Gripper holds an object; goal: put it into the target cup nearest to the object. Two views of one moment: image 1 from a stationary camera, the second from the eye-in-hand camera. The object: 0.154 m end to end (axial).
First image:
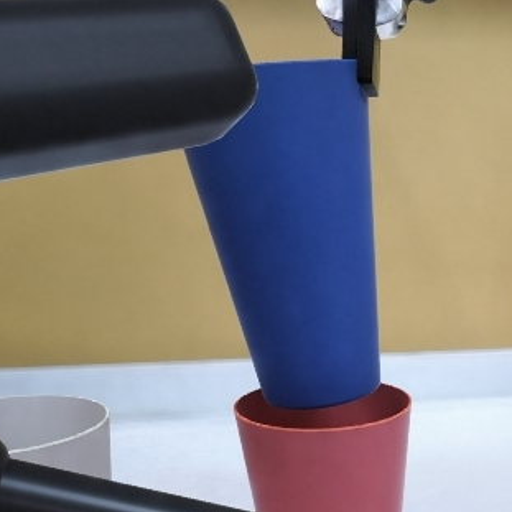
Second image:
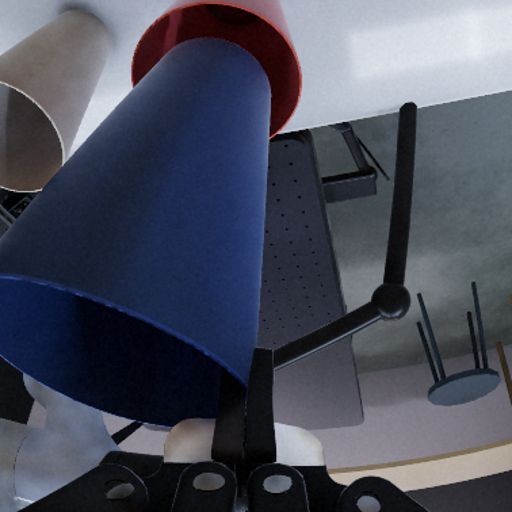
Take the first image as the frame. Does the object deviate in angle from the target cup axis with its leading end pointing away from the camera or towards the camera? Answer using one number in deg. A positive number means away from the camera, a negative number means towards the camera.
0
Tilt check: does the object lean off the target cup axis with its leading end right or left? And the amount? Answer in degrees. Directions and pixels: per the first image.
6 degrees right
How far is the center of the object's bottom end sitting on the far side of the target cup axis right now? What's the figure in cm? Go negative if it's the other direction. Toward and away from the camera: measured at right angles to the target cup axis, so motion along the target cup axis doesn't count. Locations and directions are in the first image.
0.0
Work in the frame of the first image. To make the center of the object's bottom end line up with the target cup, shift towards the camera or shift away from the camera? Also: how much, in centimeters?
0.0 cm
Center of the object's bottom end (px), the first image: (323, 391)
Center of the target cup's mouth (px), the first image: (324, 402)
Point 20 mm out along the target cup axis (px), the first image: (322, 365)
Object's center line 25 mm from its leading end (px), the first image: (315, 345)
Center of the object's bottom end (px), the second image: (213, 88)
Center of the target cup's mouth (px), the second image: (215, 83)
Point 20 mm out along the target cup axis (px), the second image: (210, 103)
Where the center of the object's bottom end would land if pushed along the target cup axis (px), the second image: (214, 82)
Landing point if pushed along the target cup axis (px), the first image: (324, 402)
